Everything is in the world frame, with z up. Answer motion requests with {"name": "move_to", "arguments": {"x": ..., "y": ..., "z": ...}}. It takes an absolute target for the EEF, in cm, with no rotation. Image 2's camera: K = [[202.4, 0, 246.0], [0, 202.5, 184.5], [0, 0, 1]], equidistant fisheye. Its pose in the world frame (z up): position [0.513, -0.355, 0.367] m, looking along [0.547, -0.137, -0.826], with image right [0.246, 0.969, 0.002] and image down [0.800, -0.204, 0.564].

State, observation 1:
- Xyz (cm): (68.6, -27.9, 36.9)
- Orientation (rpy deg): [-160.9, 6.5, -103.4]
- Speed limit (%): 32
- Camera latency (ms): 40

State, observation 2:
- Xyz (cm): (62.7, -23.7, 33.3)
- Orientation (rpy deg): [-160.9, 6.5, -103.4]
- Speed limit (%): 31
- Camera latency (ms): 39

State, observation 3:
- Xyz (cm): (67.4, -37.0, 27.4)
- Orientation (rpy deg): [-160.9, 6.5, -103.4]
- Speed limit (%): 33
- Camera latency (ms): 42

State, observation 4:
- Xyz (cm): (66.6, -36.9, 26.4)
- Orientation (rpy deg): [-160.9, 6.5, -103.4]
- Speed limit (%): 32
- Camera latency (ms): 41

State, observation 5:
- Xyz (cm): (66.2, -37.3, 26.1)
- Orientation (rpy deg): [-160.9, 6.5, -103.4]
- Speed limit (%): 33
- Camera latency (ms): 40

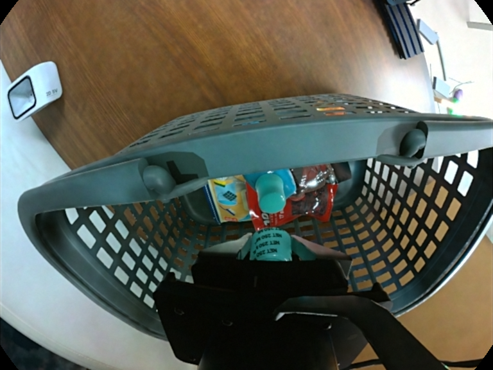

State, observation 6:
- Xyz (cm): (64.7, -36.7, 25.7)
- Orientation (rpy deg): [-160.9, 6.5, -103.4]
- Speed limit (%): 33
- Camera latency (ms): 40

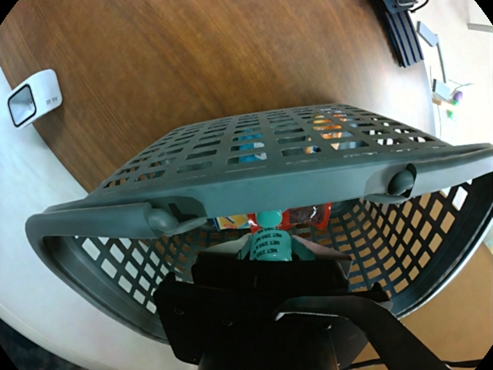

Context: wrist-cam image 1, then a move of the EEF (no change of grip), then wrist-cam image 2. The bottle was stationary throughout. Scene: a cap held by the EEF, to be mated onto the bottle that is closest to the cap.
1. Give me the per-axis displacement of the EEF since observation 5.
(-1.5, 0.6, -0.4)
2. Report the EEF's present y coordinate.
-36.7
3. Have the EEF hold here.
{"name": "move_to", "arguments": {"x": 64.7, "y": -36.7, "z": 25.7}}
